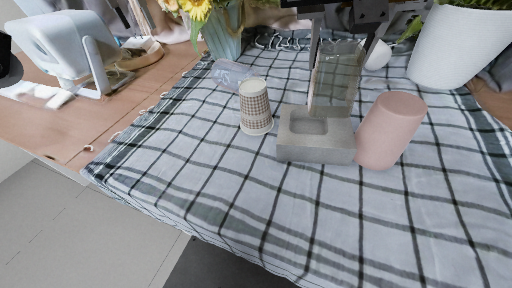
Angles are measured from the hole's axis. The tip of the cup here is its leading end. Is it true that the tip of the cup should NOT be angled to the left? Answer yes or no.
no
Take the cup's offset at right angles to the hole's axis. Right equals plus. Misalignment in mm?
26.5 mm
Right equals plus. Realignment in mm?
-26.5 mm
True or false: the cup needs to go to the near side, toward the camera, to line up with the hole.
True
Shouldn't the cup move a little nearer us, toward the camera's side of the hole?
Yes
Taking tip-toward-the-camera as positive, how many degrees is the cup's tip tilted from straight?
5 degrees
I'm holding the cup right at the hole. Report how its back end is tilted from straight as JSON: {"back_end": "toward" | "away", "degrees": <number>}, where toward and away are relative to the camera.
{"back_end": "away", "degrees": 5}
